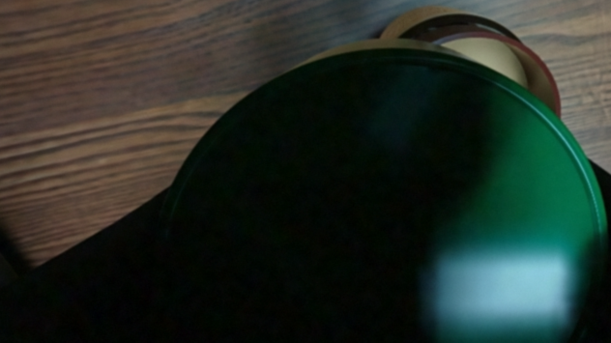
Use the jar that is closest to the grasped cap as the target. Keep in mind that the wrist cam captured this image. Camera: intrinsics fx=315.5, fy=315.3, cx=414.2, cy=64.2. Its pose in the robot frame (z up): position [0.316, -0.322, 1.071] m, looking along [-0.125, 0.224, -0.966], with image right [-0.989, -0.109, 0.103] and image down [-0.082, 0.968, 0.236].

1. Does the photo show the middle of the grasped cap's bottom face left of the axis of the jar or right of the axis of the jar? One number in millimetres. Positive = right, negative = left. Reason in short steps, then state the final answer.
Leading end at [392, 197], jar at [471, 125]
Gap along the axis ≈ 32.4 mm
Pushed straight on, it lands at [388, 129]
Its miss has a component of 79.3 px left
Scale that way ≈ 3.24 px/mm
Offset = 79.3 / 3.24 = 24.5 mm
Answer: -24.5
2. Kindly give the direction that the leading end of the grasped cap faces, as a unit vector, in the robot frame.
[-0.03, 0.11, -0.99]
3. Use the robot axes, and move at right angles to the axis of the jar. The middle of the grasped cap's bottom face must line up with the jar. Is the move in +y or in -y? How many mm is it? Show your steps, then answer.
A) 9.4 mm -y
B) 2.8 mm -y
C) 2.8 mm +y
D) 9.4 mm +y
Move right ≈ 24.5 mm, along [-0.91, -0.42, 0.00]
Move away from the camera ≈ 8.2 mm, along [-0.42, 0.91, 0.00]
y: 24.5 × -0.42 + 8.2 × 0.91 = -2.8 mm
Answer: B
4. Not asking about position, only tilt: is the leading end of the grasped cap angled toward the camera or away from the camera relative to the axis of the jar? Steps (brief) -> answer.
Leading end at [392, 197]
20 mm back along its center line: [394, 273]
If it were straight, that would be at [396, 286]
The difference has a component of 12.9 px toward the camera
At about 5.64 px/mm, that's 12.9 / 5.64 = 2.3 mm
Its rear end leans asin(2.3 / 20) = 7° that way, so its leading end points away from the camera
Answer: Away
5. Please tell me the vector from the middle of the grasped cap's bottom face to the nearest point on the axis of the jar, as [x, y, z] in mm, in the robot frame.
[-25.7, -2.9, 0.0]
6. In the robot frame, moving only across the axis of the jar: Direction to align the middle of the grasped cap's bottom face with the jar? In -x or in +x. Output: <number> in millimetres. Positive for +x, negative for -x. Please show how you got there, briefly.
Move right ≈ 24.5 mm, along [-0.91, -0.42, 0.00]
Move away from the camera ≈ 8.2 mm, along [-0.42, 0.91, 0.00]
x: 24.5 × -0.91 + 8.2 × -0.42 = -25.7 mm
Answer: -25.7
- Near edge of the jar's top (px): [443, 36]
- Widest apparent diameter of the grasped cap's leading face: 322 px
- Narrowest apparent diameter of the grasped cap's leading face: 298 px
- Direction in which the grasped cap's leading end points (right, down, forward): [-0.09, -0.12, 0.99]
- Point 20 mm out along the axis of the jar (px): [493, 158]
